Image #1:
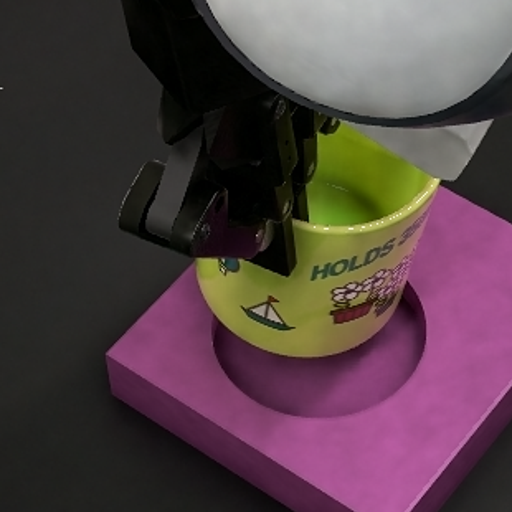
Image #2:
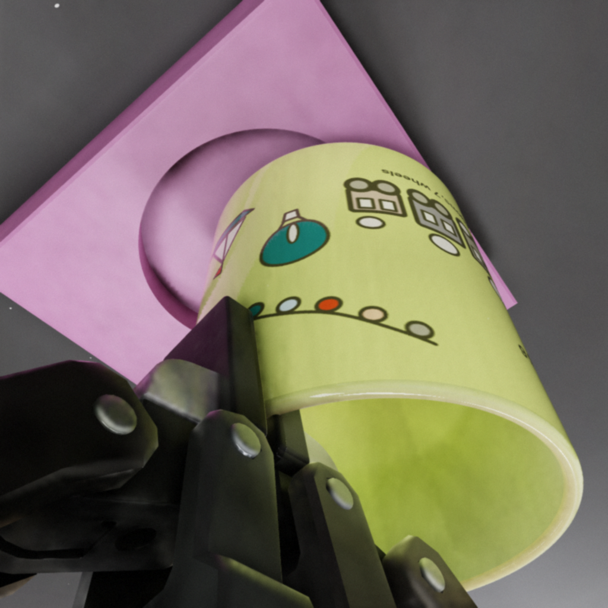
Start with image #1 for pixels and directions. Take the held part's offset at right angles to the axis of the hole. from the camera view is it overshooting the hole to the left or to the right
to the left
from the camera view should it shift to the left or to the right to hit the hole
to the right
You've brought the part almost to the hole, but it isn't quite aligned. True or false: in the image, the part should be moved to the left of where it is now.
False
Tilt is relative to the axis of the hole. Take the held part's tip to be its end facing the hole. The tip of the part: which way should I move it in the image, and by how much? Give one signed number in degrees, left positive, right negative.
-7.1°
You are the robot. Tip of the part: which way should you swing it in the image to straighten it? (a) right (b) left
a
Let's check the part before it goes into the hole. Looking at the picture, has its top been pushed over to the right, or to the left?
Right
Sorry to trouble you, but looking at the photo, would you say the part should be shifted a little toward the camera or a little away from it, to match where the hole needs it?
toward
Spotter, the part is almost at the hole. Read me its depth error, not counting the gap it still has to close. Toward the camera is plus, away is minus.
-22.6 mm
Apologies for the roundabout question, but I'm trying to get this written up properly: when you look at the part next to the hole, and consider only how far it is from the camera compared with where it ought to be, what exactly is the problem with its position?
It's too far from the camera
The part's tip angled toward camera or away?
away
